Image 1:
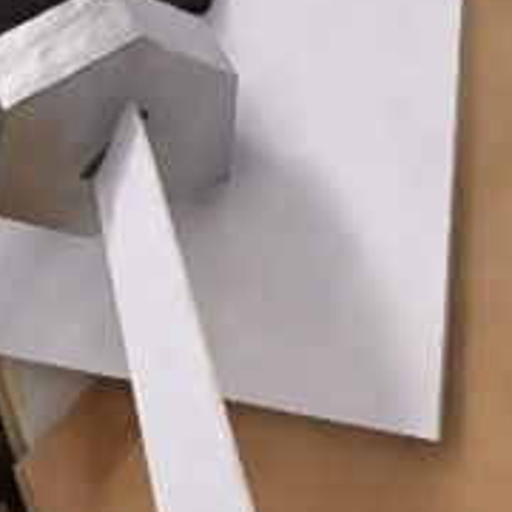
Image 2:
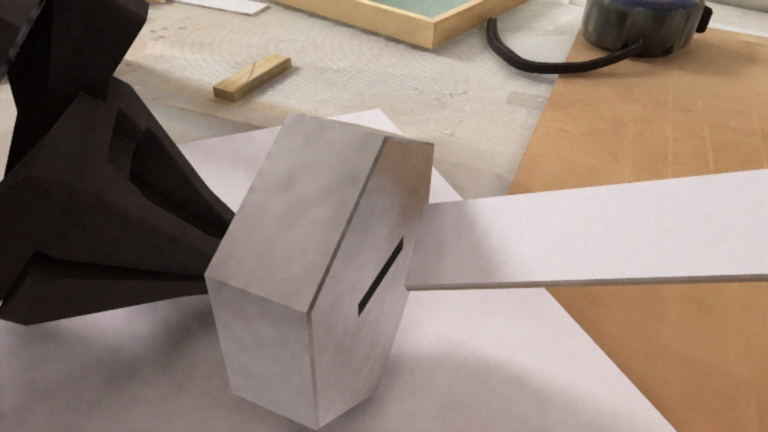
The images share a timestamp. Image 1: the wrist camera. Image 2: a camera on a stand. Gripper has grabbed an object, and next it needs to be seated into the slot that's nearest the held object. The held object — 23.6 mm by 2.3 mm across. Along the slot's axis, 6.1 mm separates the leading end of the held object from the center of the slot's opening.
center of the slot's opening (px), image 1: [114, 145]
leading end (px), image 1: [115, 142]
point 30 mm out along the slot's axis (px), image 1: [159, 238]
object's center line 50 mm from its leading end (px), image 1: [146, 272]
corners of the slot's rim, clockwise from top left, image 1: [139, 108], [151, 112], [89, 180], [77, 177]
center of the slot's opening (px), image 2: [382, 274]
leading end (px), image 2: [416, 245]
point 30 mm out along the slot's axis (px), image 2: [507, 316]
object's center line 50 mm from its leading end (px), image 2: [657, 229]
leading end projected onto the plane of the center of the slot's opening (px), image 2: [392, 237]
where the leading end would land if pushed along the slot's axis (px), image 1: [106, 125]
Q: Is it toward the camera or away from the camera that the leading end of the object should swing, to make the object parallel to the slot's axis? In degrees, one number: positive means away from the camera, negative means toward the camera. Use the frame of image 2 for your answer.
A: -12
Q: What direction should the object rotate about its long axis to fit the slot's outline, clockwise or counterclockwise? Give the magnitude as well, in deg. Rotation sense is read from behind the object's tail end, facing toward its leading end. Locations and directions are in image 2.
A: clockwise, 15°
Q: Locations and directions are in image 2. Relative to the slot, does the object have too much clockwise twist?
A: No.
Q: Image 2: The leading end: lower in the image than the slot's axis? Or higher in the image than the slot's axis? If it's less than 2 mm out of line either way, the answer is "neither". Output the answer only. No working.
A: higher
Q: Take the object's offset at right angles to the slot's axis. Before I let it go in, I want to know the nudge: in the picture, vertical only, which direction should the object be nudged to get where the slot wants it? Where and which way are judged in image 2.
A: Down
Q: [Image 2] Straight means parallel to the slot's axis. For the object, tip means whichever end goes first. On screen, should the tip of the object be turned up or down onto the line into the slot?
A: up
